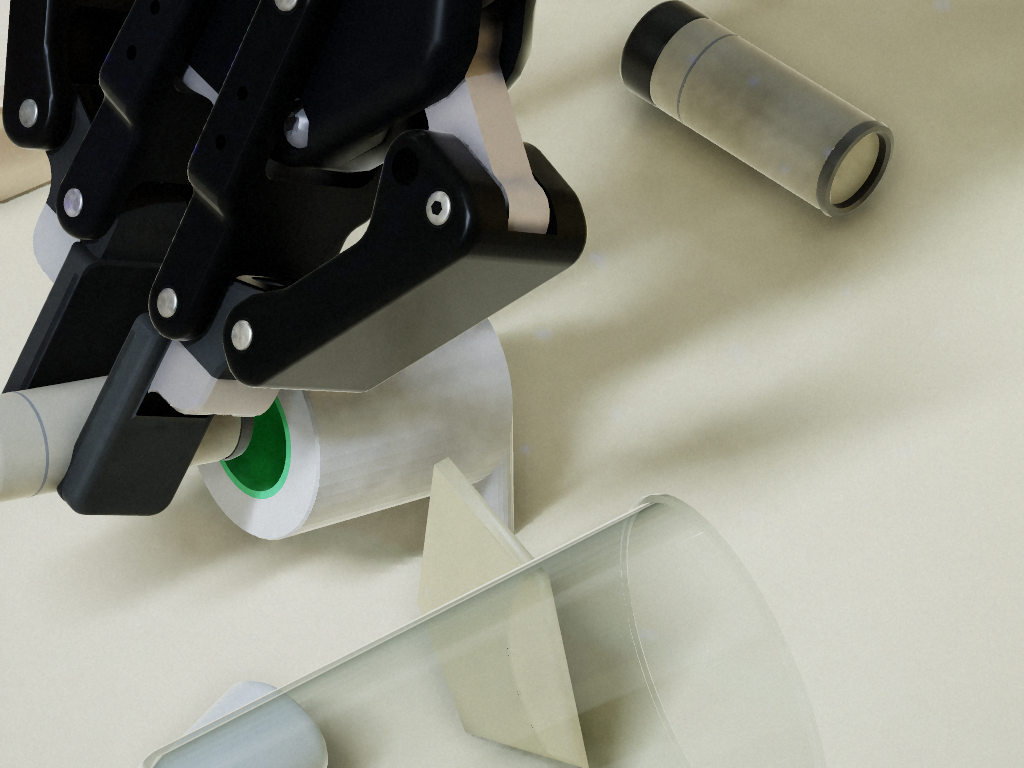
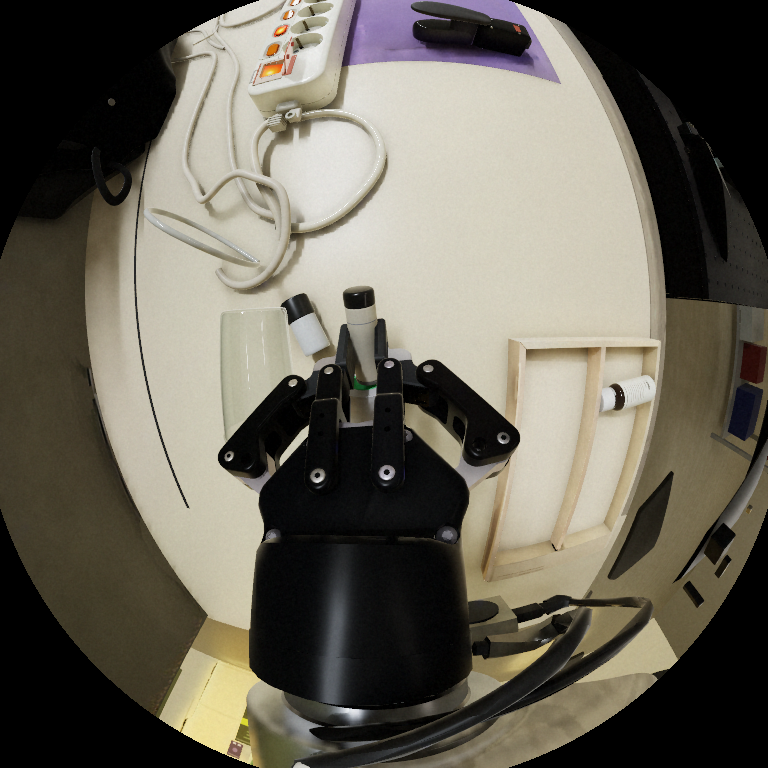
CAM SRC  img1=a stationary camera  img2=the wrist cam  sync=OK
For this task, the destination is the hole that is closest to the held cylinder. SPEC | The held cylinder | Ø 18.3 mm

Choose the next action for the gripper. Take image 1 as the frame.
Tilt the held cylinder's back end 3.7° toward the bottom of the picture, pivoting on its leading end. Move the held cylinder 5.2 mm toward the bottom of the picture and 1.3 mm further from the camera. Then slide it straight in.
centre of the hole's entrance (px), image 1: x=249, y=431
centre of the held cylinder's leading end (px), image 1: x=226, y=407
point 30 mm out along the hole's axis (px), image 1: x=108, y=469
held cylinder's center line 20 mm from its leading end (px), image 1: x=129, y=424
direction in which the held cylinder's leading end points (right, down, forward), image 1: [0.79, -0.15, 0.60]
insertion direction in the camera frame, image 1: [0.76, -0.21, 0.61]
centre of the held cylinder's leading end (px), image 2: x=369, y=378
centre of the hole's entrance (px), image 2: x=367, y=380
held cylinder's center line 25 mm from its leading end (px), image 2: x=365, y=344
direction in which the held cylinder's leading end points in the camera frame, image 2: [0.09, 0.82, 0.56]
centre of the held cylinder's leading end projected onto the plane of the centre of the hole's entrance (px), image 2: x=370, y=383
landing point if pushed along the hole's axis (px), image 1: x=245, y=402

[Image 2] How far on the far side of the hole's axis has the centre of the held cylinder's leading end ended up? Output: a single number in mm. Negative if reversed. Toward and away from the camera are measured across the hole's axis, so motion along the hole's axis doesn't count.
-5.0

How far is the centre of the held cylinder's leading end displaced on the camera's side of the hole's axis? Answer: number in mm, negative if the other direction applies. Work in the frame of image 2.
5.0

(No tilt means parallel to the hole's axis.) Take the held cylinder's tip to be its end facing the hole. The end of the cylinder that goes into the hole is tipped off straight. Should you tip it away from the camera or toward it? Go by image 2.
toward

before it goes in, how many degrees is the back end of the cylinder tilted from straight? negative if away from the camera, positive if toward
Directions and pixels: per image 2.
+2.3°

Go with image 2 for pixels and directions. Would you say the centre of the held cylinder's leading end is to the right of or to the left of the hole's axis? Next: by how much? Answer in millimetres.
1.9 mm right

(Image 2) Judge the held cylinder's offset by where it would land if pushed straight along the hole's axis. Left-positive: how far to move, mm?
1.9 mm
